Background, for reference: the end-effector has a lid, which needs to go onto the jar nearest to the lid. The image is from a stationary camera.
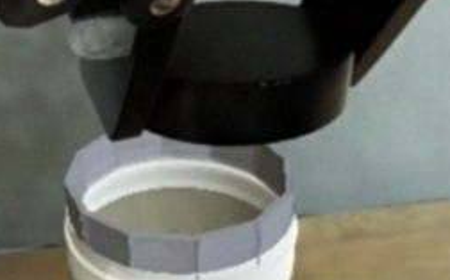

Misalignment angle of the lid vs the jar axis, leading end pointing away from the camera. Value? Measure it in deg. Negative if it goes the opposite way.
0.3
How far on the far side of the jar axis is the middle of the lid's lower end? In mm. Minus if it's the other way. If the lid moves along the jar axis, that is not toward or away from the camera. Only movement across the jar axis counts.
27
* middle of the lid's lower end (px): x=225, y=90
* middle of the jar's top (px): x=175, y=170
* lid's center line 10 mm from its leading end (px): x=227, y=49
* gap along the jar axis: 4 mm
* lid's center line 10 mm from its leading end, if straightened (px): x=226, y=49
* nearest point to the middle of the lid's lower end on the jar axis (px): x=175, y=152
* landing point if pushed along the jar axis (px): x=225, y=106
